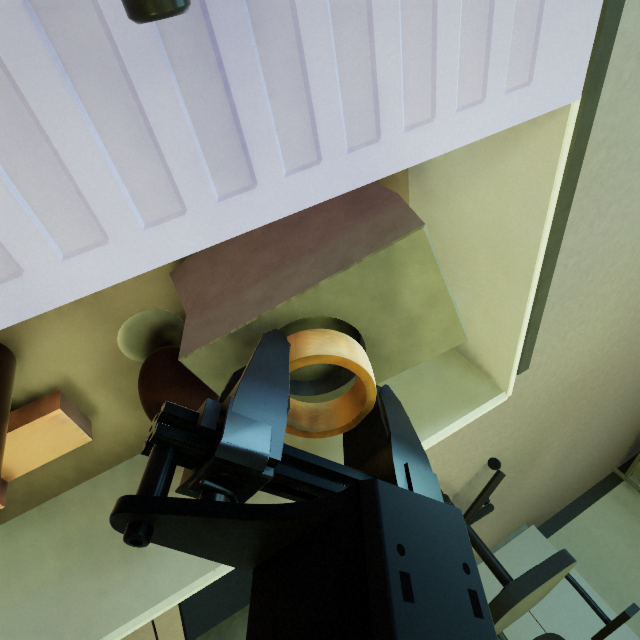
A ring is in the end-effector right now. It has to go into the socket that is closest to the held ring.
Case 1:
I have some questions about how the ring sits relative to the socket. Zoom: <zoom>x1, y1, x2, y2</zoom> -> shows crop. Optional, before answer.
<zoom>170, 240, 390, 460</zoom>
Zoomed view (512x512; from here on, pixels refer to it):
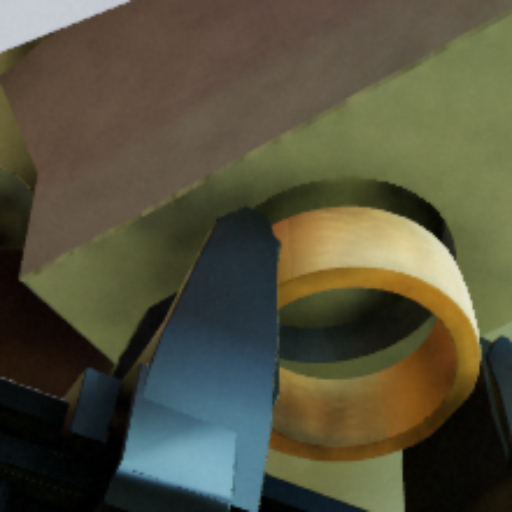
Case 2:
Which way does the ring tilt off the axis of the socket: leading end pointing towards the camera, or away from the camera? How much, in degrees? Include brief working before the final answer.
If it were straight, the ring would be seen about 45° from end-on
It's seen about 41° from end-on
Its tail end leans 45 - 41 = 4° towards the camera, so its leading end points away from the camera
Answer: 4 deg away
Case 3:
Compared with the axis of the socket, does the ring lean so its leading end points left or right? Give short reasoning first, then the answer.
Leading end at (341, 306)
10 mm back along its center line: (345, 349)
If it were straight, that would be at (351, 352)
The difference has a component of 4.6 px left
At about 6.54 px/mm, that's 4.6 / 6.54 = 0.7 mm
Its tail end leans asin(0.7 / 10) = 4° that way, so its leading end points right
Answer: Right
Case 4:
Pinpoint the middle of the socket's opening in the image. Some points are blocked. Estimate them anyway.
(335, 277)
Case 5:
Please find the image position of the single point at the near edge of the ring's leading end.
(320, 206)
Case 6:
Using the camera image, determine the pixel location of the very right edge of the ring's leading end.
(463, 285)
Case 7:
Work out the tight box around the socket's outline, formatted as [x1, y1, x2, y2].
[210, 177, 455, 362]
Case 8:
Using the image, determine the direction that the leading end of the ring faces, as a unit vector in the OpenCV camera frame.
[-0.08, -0.55, 0.83]
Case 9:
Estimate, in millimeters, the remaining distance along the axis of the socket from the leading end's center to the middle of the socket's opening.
7.5 mm
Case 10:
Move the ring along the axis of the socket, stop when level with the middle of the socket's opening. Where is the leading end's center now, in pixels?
(334, 275)
